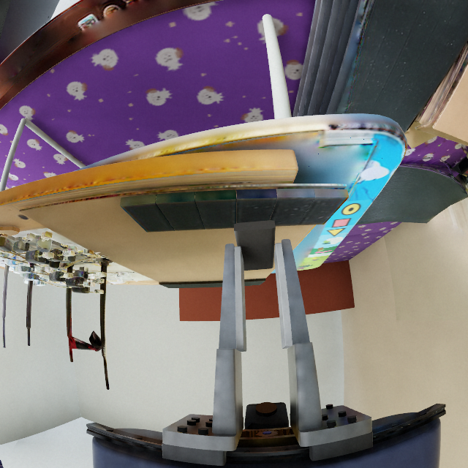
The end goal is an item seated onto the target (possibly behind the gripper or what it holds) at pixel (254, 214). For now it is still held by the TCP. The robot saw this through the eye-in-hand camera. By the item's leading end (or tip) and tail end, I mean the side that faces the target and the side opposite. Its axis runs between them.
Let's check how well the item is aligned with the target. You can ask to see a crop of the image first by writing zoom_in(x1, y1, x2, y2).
zoom_in(190, 150, 300, 260)
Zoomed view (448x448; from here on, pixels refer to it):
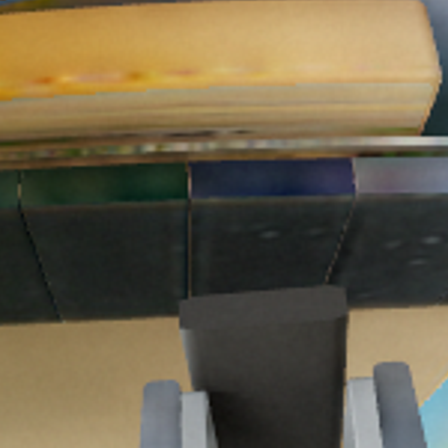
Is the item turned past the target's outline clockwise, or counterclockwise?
counterclockwise
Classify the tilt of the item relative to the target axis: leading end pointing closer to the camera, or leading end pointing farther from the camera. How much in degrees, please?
farther, 15.0°
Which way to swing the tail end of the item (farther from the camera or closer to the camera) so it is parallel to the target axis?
farther
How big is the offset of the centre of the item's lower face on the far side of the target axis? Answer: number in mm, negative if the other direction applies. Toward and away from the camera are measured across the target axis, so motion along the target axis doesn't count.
-0.1
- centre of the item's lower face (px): [269, 386]
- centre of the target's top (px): [261, 263]
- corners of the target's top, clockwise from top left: [187, 197], [359, 191], [314, 312], [186, 318]
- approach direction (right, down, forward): [-0.05, -0.95, 0.32]
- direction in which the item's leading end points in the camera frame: [-0.02, -0.83, 0.56]
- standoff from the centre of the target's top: 17.3 mm
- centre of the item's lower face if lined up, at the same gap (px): [271, 386]
